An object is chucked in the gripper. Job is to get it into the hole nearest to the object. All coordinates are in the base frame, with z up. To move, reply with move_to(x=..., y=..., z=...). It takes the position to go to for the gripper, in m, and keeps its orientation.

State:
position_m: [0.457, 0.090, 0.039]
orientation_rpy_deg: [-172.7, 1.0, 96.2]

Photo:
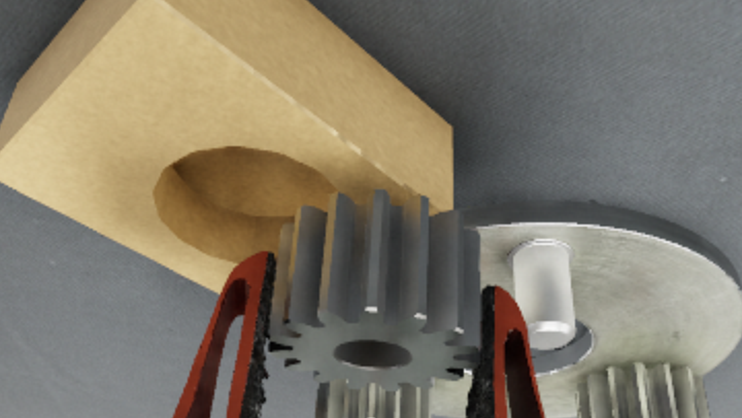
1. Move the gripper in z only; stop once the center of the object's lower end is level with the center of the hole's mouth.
move_to(x=0.457, y=0.090, z=0.032)
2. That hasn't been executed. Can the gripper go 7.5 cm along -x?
move_to(x=0.382, y=0.090, z=0.039)
